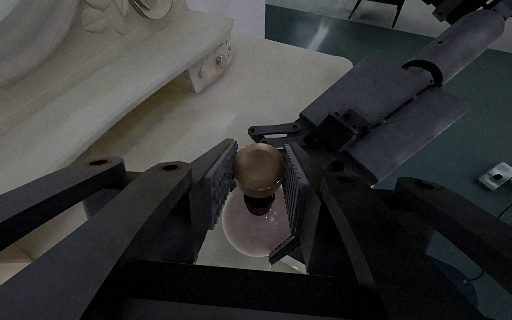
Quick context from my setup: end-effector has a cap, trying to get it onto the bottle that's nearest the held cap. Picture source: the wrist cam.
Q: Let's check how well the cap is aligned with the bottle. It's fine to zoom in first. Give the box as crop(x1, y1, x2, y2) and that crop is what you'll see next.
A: crop(220, 130, 320, 230)
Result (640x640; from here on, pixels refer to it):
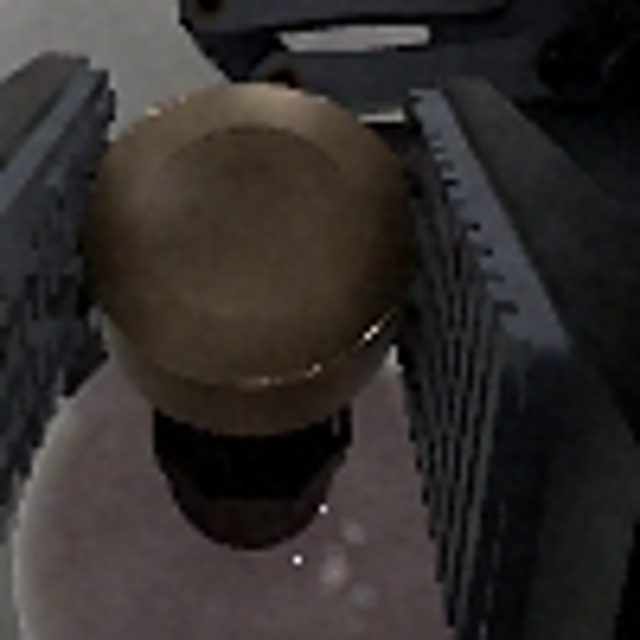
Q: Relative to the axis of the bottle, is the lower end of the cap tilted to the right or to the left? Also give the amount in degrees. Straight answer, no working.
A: 1° left
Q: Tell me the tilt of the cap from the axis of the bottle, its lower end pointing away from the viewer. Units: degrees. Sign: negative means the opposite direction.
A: 0
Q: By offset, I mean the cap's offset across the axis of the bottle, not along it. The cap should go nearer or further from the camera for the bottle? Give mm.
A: Nearer, 3.0 mm.
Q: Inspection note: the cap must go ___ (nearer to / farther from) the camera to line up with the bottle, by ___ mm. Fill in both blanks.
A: Nearer to, 3.0 mm
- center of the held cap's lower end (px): (248, 290)
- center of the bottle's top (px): (251, 399)
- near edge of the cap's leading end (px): (247, 439)
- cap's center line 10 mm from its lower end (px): (249, 243)
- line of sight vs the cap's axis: 24°
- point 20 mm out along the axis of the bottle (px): (251, 331)
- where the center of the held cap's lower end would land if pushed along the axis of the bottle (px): (248, 373)
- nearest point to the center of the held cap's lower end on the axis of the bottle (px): (251, 319)
